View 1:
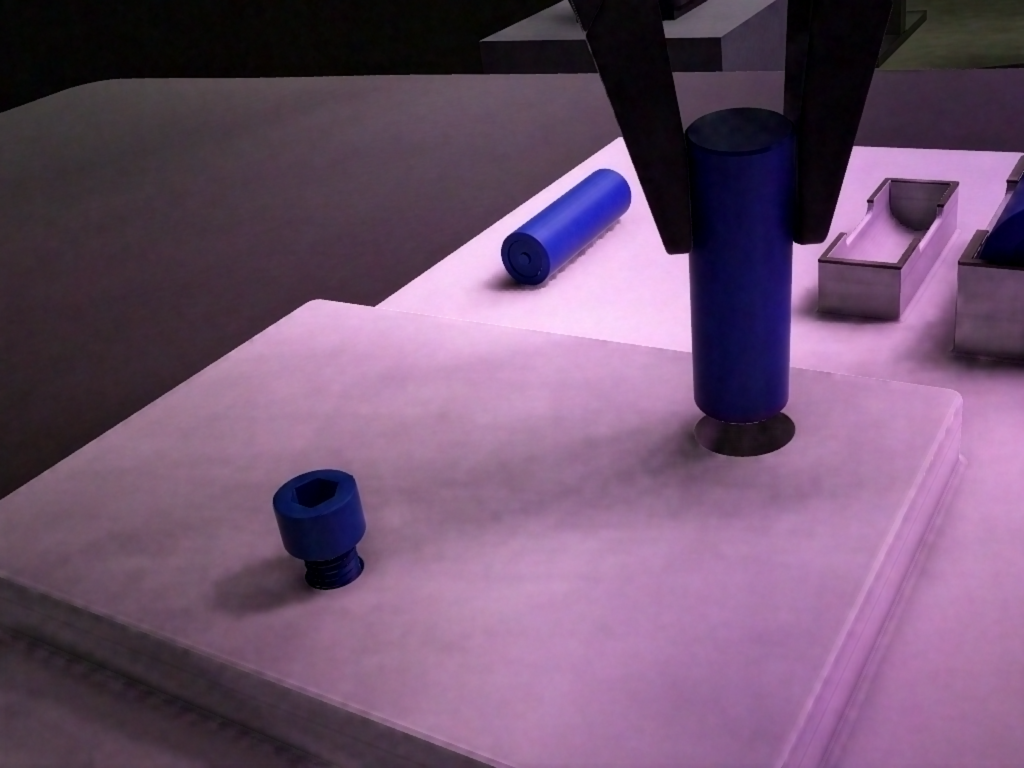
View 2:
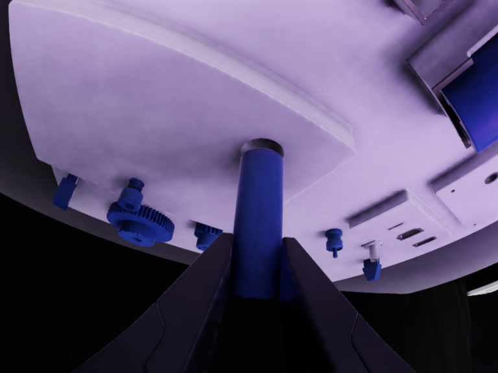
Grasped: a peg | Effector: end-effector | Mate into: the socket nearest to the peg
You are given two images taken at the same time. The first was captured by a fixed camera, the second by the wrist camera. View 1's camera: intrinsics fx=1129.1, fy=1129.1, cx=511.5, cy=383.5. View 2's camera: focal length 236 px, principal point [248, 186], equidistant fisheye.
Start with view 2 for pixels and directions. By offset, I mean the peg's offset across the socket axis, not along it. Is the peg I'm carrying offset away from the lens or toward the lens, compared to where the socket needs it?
It's offset toward the lens.
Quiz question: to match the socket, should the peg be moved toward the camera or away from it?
Away from it
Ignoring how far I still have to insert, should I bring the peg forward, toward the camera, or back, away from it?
I should bring it back.
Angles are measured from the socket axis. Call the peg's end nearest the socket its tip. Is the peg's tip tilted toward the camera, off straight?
Yes.
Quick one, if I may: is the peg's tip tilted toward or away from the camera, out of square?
Toward
